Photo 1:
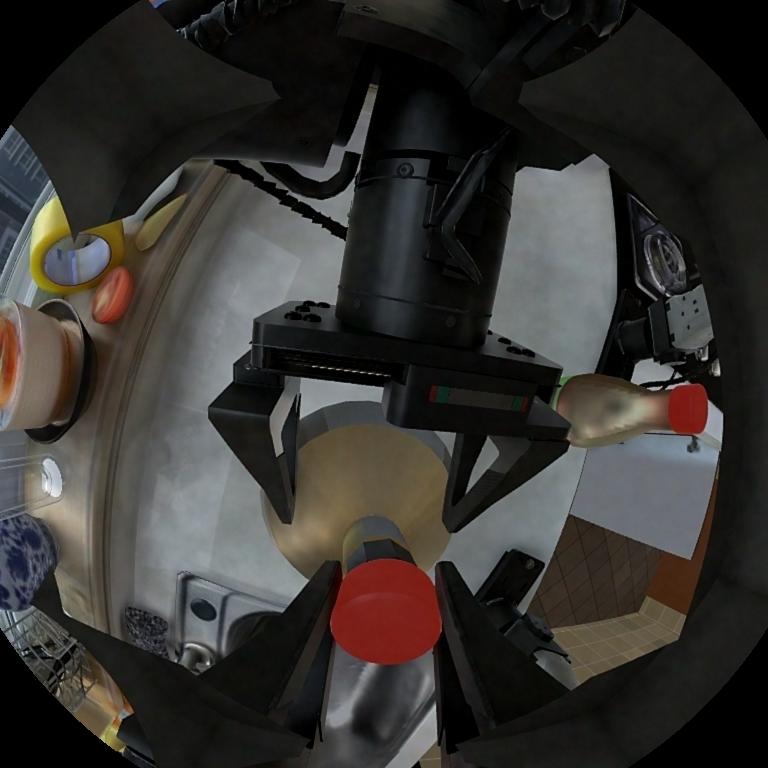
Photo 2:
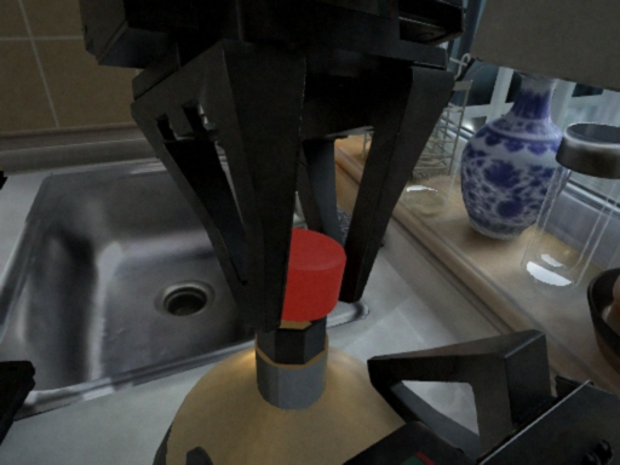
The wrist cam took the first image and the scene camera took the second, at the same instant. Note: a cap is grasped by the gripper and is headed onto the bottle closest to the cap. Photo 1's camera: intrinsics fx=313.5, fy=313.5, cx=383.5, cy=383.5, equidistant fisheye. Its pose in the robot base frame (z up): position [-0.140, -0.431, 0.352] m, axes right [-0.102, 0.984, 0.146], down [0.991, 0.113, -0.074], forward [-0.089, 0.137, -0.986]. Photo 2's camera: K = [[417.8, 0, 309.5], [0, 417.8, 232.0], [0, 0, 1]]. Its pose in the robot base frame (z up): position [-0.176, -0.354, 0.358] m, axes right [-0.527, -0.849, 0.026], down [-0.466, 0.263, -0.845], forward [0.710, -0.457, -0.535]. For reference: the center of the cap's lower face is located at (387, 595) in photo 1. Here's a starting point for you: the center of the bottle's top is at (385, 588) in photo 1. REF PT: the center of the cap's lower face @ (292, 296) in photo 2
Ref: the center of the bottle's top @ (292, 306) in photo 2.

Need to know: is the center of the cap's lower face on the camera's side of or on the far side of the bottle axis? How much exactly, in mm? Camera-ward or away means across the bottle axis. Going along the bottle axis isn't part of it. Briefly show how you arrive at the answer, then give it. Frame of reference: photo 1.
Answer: Photo 1: leading end at (387, 595), bottle at (385, 588)
Photo 2: leading end at (292, 296), bottle at (292, 306)
Let g be the gap along the axis, d the offset away from photo 1's camera, and s the offset to the right in photo 1
s ≈ -0.1 mm
In photo 1 it looks 2.5 mm out along the axis: 0.56 g + 0.83 d = 2.5
In photo 2 it looks 0.1 mm across the axis (right is positive): -0.75 d - 0.66 s = 0.1
Solving: g = 4.5 mm, d = 0.0 mm
=> 0.0 mm
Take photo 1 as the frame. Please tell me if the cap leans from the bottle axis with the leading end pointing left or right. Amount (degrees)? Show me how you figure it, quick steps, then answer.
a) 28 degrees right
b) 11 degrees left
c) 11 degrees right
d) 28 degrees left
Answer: Leading end at (387, 595)
20 mm back along its center line: (385, 633)
If it were straight, that would be at (398, 631)
The difference has a component of 13.2 px left
At about 3.58 px/mm, that's 13.2 / 3.58 = 3.7 mm
Its tail end leans asin(3.7 / 20) = 11° that way, so its leading end points right
=> c
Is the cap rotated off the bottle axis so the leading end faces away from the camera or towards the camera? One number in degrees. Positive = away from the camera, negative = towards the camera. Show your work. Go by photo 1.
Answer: Leading end at (387, 595)
20 mm back along its center line: (385, 633)
If it were straight, that would be at (398, 631)
The difference has a component of 0.0 px towards the camera
At about 2.42 px/mm, that's 0.0 / 2.42 = 0.0 mm
Its tail end leans asin(0.0 / 20) = 0° that way
=> 0
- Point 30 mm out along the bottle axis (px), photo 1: (402, 642)
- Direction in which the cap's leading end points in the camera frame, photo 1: [0.03, 0.03, 1.00]
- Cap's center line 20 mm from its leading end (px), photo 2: (299, 245)
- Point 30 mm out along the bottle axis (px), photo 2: (292, 235)
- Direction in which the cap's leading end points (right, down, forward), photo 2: [-0.14, 0.90, 0.40]
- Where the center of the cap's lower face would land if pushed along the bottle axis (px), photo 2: (292, 305)
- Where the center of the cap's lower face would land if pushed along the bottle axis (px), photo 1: (385, 588)
